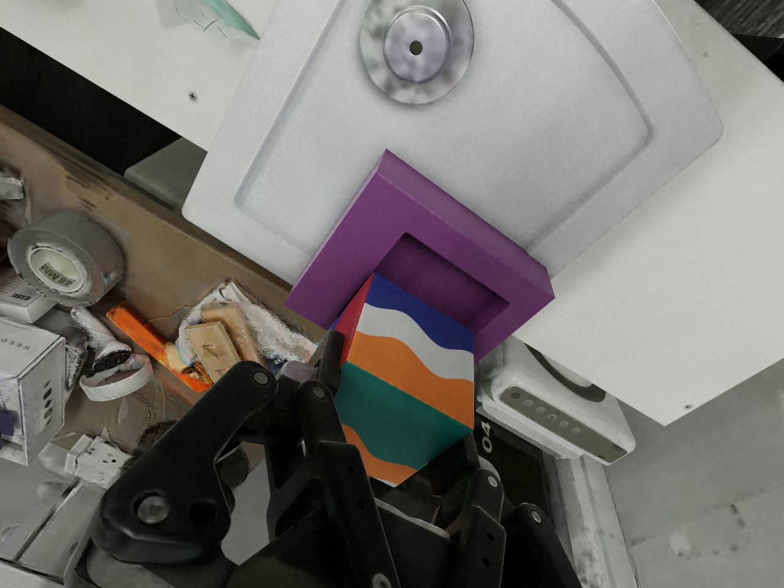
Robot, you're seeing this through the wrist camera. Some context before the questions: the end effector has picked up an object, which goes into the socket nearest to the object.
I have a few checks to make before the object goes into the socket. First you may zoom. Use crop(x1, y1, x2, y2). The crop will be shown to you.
crop(200, 210, 570, 580)
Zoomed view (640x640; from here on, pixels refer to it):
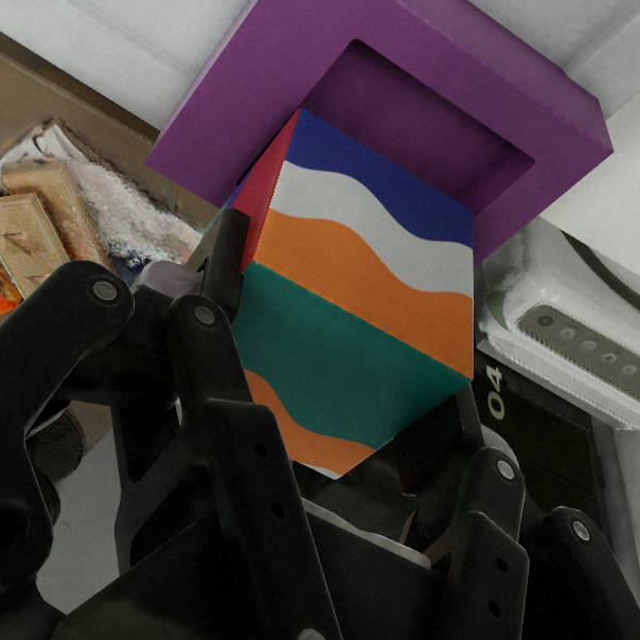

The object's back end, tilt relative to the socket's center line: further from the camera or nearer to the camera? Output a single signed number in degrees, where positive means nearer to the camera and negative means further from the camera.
-1

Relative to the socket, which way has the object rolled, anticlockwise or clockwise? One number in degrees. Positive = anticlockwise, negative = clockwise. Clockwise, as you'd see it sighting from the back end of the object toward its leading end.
2

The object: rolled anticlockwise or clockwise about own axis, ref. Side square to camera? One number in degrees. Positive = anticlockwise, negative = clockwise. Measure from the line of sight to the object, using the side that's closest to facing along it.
-24

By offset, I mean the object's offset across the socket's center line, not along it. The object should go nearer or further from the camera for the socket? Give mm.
Nearer, 11.6 mm.

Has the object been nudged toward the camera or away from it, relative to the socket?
Away from it

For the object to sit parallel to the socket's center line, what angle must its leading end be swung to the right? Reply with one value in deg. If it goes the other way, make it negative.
-1

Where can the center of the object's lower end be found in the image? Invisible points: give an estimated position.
(333, 219)

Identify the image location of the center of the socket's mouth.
(380, 173)

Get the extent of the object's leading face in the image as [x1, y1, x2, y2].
[203, 103, 475, 314]

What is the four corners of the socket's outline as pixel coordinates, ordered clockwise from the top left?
(354, 36), (538, 161), (400, 283), (234, 184)

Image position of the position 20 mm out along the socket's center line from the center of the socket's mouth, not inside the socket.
(374, 218)

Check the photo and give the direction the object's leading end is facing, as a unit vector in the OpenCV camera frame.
[0.14, -0.59, 0.79]

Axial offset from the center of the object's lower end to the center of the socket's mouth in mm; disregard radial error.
9.8 mm

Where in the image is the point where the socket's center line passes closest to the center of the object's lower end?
(377, 194)

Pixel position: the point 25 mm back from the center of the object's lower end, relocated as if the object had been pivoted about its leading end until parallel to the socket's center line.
(322, 282)

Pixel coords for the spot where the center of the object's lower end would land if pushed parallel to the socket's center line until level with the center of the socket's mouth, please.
(337, 198)
